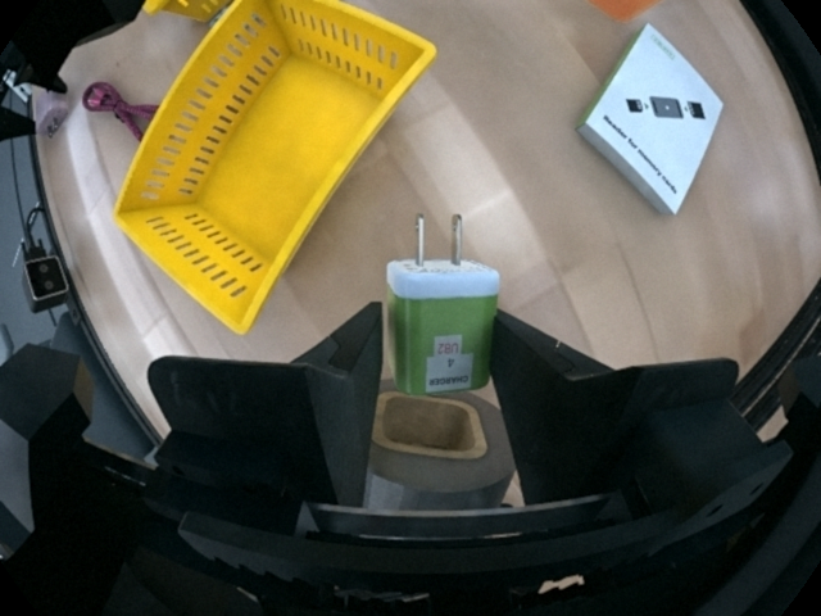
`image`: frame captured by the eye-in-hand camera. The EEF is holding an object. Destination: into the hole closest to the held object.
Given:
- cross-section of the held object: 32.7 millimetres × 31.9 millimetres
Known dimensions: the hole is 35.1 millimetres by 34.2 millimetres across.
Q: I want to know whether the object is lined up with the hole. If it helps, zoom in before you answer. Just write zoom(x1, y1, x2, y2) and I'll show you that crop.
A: zoom(230, 120, 570, 460)
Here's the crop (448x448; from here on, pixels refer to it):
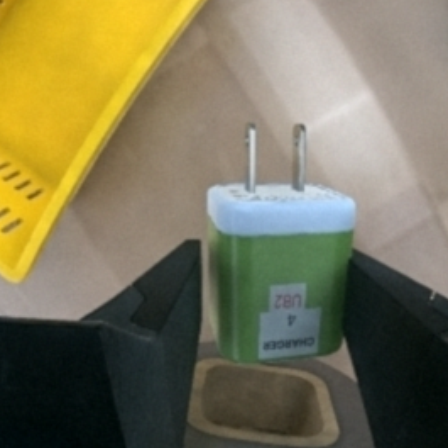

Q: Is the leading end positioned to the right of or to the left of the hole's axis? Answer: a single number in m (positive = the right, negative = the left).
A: -0.0007

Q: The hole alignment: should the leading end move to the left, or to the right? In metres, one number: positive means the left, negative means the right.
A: -0.0007

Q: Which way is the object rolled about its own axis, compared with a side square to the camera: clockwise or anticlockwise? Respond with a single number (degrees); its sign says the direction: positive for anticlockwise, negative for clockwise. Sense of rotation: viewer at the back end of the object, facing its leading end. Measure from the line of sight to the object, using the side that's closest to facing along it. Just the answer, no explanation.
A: 15.8

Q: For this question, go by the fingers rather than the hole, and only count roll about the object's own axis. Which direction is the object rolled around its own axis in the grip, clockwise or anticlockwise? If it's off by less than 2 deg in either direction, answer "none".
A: Anticlockwise

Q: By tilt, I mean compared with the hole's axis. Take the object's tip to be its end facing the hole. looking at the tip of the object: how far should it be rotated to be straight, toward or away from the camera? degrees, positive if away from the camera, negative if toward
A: -4.5°

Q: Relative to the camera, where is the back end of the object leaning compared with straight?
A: Toward the camera

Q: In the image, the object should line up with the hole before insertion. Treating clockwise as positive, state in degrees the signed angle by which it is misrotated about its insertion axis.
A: -12.8°

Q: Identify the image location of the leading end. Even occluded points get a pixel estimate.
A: x=273, y=335

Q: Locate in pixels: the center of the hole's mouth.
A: x=261, y=398

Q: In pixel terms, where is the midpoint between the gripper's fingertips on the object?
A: x=279, y=267

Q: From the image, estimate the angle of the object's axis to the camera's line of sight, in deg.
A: 62.3

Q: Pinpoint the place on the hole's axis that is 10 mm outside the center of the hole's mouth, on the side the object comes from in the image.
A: x=268, y=368

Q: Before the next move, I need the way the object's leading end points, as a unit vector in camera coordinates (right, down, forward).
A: [0.00, 0.96, 0.28]

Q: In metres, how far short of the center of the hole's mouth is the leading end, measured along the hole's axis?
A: 0.0206 m

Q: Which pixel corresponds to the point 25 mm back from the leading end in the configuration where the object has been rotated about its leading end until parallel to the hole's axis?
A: x=290, y=247

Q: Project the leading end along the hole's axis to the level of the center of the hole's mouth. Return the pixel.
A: x=259, y=398
